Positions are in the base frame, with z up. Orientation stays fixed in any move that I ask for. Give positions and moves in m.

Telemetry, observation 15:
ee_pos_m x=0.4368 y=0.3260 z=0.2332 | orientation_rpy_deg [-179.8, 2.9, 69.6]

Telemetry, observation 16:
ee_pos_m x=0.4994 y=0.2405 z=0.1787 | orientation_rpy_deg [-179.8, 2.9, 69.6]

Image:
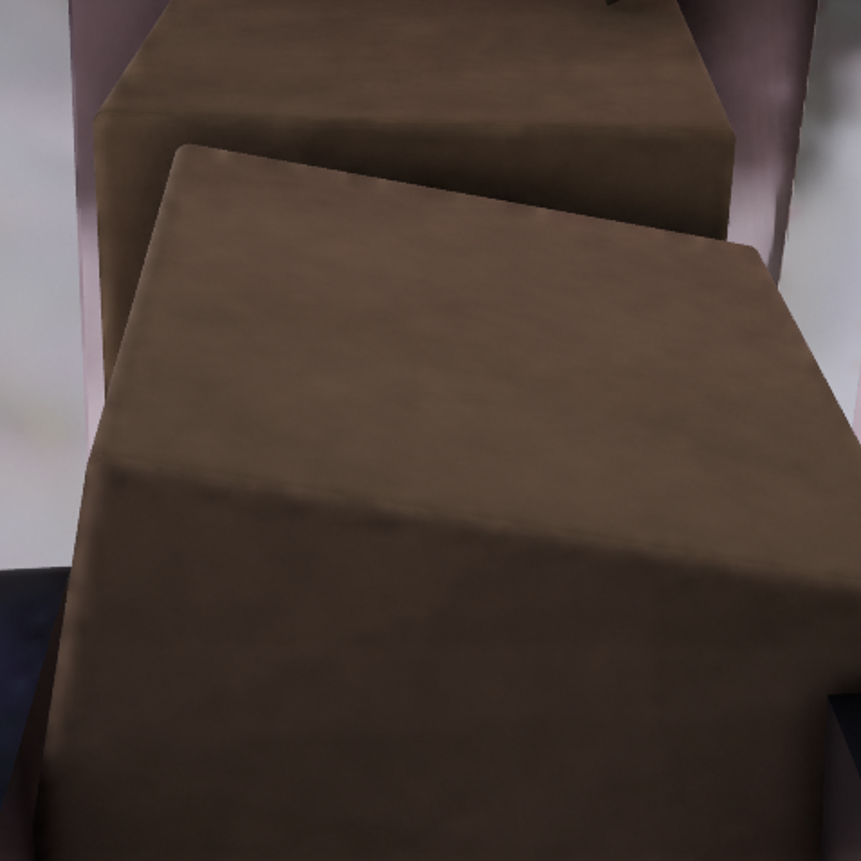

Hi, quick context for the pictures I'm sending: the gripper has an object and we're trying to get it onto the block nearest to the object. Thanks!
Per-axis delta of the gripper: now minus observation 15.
x=0.0626 y=-0.0855 z=-0.0545
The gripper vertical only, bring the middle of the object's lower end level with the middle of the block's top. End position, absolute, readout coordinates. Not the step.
x=0.4994 y=0.2405 z=0.1677
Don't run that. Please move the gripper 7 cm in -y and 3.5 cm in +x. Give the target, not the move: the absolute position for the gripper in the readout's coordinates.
x=0.5344 y=0.1705 z=0.1787
